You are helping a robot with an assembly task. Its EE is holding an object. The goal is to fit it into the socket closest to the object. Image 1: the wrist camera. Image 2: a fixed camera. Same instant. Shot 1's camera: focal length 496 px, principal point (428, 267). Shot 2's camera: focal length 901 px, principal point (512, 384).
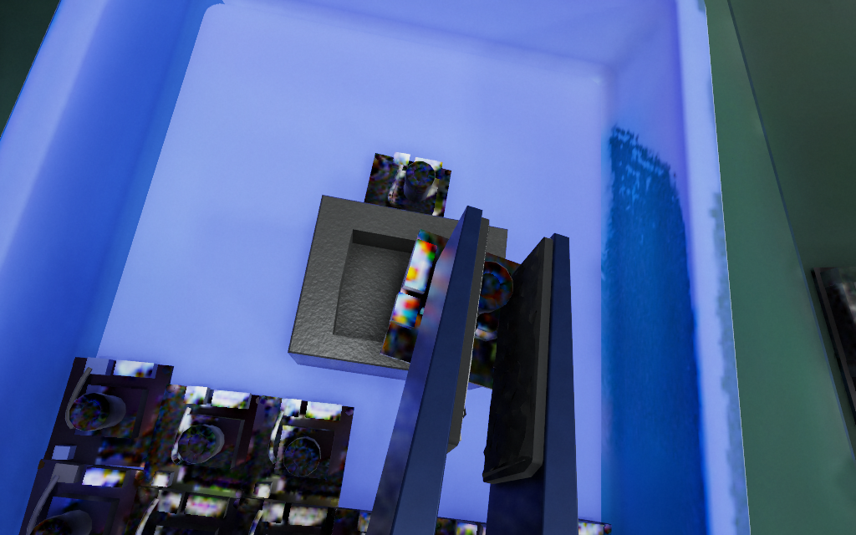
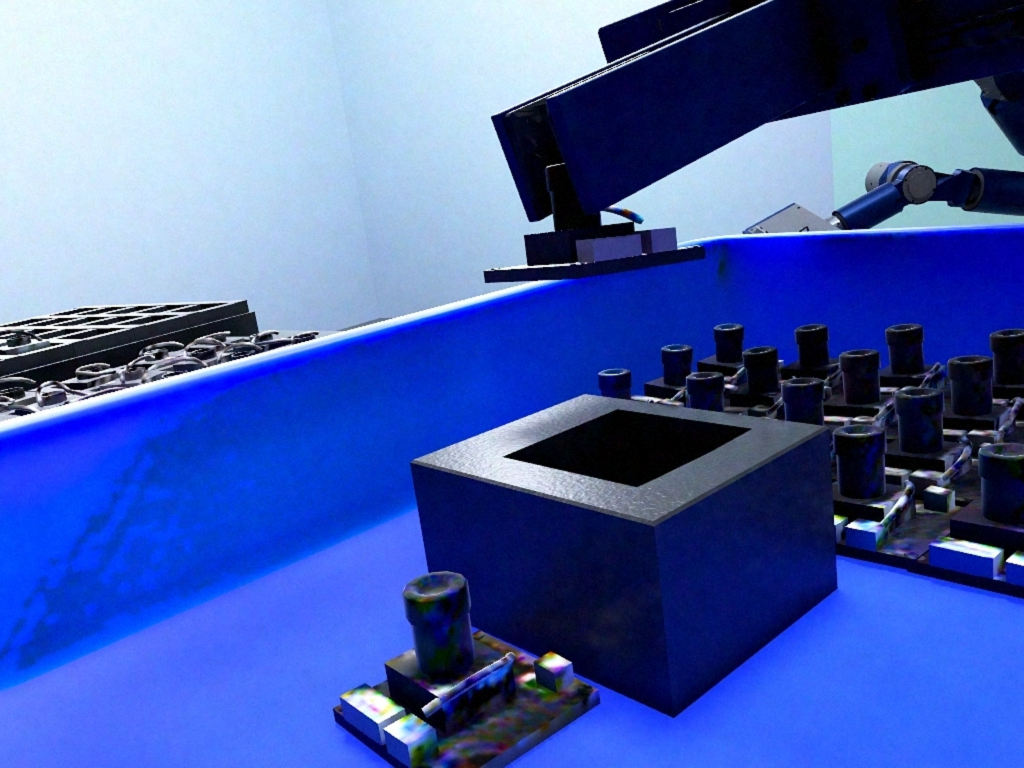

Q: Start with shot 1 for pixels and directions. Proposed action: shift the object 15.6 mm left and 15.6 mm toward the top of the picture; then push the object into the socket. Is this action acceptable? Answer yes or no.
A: No. Tilt the object's back end 2° left and 4° toward the top of the picture, pivoting on its leading end. Roll it 8° counterclockwise, as seen from its back end. Then make that move, and push it straight in.
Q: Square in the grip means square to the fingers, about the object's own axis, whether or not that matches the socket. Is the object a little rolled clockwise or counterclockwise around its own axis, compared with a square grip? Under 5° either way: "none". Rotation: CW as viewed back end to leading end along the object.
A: none
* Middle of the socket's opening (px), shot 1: (396, 289)
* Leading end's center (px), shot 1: (460, 311)
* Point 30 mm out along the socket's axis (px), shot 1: (405, 264)
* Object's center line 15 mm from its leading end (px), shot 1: (475, 303)
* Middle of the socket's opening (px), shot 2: (627, 443)
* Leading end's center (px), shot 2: (592, 271)
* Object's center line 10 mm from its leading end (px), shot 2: (587, 229)
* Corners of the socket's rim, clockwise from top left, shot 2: (501, 456), (617, 409), (755, 429), (639, 487)
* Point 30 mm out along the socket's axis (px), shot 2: (613, 313)
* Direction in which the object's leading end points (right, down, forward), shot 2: [0.12, 0.98, 0.16]
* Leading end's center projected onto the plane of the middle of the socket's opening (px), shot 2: (608, 417)
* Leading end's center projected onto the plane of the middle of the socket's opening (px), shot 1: (438, 332)
